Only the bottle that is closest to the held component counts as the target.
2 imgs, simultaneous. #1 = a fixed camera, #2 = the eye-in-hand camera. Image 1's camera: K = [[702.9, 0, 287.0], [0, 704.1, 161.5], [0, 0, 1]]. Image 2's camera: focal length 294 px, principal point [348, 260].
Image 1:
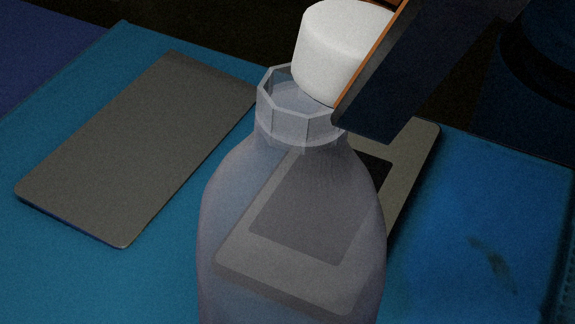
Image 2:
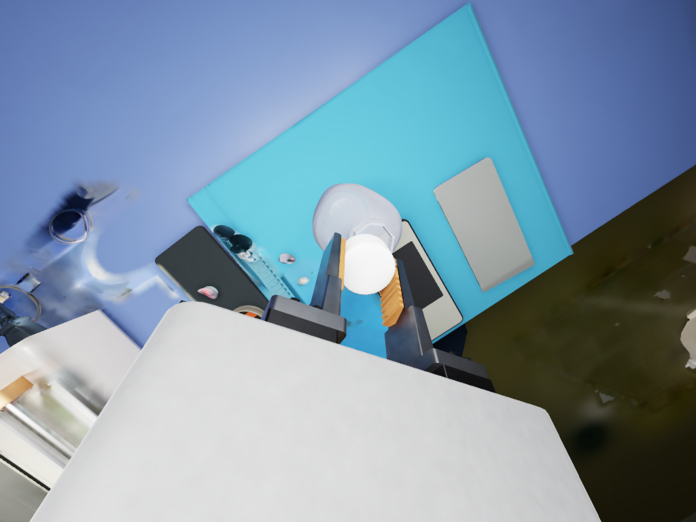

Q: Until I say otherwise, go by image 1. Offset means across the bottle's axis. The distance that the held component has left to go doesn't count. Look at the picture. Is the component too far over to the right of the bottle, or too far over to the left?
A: right
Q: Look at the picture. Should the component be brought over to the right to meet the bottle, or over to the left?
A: left
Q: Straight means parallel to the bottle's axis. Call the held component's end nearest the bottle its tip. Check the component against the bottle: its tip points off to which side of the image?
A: Left
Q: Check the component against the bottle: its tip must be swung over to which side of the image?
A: Right
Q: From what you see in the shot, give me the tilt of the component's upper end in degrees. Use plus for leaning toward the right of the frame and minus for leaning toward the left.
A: 8°
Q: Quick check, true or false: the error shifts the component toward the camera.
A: True
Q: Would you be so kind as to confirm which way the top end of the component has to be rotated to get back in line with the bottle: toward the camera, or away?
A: Toward
